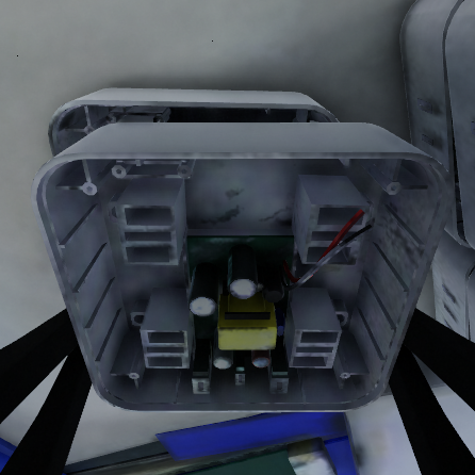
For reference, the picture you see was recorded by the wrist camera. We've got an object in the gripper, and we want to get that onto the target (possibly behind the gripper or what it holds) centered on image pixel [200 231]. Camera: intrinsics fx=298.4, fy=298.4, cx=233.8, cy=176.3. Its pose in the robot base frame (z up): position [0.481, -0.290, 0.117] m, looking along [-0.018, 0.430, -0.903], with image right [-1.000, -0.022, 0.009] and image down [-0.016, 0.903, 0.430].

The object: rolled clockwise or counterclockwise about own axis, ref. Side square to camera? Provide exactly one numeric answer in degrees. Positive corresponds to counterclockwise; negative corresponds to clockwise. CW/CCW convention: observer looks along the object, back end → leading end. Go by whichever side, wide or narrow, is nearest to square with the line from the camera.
-2

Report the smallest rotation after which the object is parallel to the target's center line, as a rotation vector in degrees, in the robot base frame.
[0, 0, 0]

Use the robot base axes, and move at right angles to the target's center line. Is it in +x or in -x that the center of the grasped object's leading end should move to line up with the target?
+x

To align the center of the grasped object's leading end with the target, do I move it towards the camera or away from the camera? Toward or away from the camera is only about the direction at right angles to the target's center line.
Towards

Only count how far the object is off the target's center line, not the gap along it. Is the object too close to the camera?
No.

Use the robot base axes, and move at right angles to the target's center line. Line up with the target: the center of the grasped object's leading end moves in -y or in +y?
-y

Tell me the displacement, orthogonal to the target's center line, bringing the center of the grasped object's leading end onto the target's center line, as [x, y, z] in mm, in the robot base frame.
[14.2, -3.1, 0.0]

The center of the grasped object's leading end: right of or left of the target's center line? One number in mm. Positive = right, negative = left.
14.3

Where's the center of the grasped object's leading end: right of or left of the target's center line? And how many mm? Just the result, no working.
Right, 14.3 mm

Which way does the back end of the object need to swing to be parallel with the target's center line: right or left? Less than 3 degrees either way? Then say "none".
none

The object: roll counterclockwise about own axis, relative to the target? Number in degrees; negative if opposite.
1

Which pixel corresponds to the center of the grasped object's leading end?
[239, 255]

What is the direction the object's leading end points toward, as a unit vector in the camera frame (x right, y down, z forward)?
[0.00, -0.43, 0.90]

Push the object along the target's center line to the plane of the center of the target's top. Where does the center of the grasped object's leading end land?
[238, 239]

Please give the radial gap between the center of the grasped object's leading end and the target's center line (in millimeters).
14.5 mm
